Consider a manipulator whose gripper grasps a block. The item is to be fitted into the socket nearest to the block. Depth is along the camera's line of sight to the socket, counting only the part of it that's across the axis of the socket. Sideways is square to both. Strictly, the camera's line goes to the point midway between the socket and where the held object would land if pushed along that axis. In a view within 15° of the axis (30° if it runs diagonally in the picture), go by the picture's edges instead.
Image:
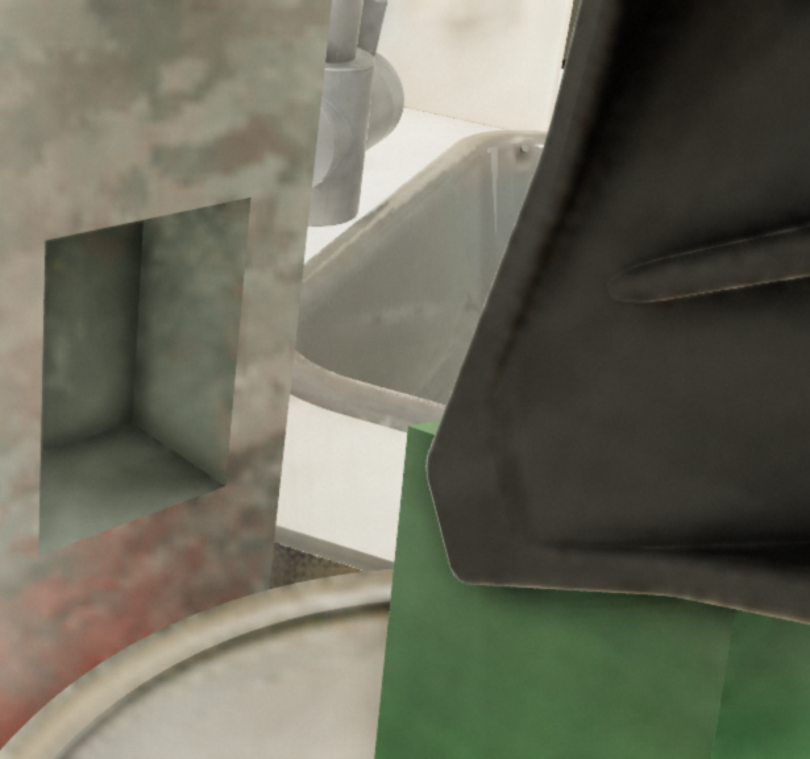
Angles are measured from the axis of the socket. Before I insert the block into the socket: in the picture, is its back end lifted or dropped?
Lifted
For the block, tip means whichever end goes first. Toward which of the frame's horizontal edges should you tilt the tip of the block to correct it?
Toward the top edge
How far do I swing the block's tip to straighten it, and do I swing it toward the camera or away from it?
7°, toward the camera
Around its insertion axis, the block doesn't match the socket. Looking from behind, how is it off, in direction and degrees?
Clockwise by 8°
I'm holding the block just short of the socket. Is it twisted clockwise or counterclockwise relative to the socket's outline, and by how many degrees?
Clockwise, 8 degrees.
